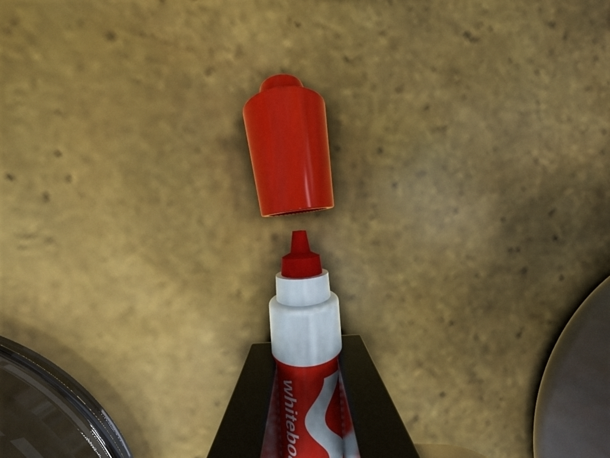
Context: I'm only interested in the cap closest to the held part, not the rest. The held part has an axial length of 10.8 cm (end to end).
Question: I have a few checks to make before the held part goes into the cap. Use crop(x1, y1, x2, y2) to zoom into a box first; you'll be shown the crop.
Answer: crop(210, 200, 420, 410)
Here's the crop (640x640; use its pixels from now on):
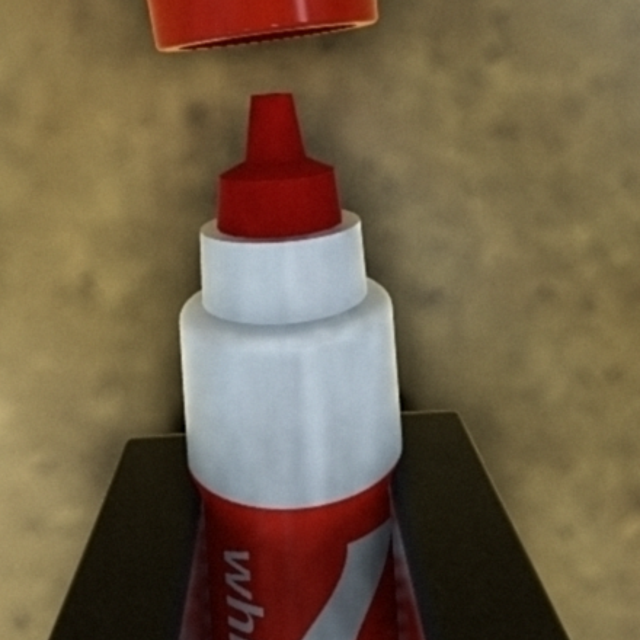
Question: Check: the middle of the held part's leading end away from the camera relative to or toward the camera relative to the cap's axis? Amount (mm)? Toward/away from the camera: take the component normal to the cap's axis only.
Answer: Can't tell exactly from this view: probably between 4 mm toward and 7 mm away. I'd look again from closer, or from another side.
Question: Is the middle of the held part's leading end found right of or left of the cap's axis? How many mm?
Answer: 0 mm
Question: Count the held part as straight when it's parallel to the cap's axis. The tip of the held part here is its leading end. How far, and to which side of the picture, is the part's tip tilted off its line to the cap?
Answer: 3.8° to the right
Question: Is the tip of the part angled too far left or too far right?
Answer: Too far right
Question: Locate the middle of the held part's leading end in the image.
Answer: (271, 94)
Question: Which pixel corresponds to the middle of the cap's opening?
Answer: (268, 37)
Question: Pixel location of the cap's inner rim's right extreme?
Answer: (357, 25)
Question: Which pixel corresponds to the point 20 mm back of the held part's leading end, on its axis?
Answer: (288, 350)
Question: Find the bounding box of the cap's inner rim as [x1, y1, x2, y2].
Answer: [178, 24, 356, 49]
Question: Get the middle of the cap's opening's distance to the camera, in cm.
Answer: 4.9 cm
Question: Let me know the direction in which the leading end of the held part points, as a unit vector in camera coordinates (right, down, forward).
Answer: [-0.07, -1.00, -0.02]
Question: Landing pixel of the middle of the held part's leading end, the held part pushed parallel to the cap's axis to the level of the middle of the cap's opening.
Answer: (263, 38)
